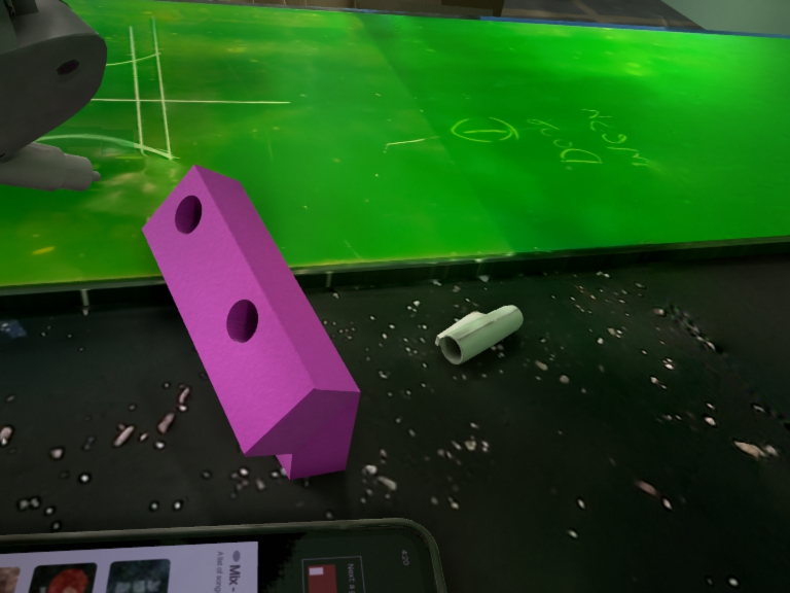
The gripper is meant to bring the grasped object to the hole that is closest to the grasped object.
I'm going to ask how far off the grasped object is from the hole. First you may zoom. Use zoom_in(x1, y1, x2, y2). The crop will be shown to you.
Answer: zoom_in(0, 20, 280, 300)
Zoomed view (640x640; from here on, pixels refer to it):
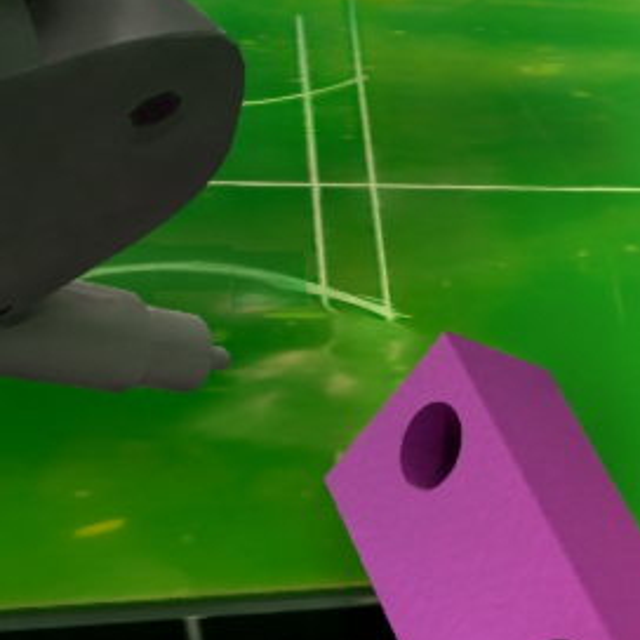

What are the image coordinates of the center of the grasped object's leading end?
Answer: (229, 360)

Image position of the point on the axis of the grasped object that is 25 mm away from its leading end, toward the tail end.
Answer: (40, 328)

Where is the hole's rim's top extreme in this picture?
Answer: (444, 402)

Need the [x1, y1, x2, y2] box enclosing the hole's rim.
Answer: [400, 401, 462, 491]

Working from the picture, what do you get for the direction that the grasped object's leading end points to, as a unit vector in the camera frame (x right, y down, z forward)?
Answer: [0.47, -0.01, 0.88]

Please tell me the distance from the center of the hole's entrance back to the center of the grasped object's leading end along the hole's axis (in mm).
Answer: 32.0 mm

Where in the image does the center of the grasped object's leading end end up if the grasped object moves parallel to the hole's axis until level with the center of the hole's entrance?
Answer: (428, 425)

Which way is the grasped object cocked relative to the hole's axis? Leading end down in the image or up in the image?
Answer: Up

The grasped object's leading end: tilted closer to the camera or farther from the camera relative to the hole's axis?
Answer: Farther

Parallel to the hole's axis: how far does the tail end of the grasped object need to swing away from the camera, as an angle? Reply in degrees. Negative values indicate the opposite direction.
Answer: +7

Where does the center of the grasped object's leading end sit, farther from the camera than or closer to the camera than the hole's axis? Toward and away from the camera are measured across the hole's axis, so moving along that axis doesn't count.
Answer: Farther

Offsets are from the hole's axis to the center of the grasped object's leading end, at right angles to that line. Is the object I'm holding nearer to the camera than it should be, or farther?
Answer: It's farther than it should be.
